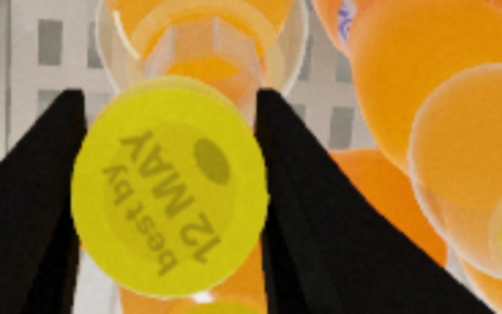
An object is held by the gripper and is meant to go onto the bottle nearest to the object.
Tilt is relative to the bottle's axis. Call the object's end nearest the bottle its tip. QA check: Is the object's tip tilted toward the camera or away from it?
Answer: The tip is tilted 21° away from the camera.
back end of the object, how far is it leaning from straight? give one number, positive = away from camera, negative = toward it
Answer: -21°
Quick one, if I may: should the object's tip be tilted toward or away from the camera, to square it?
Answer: Toward
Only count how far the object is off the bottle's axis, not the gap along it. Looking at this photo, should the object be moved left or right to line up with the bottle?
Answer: It should be moved right.
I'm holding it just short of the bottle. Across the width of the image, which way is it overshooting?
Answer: To the left.
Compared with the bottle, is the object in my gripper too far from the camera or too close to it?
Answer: It's too far from the camera.
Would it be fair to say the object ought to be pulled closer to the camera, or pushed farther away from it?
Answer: pulled
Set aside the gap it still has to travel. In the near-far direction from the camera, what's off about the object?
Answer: It's too far from the camera.
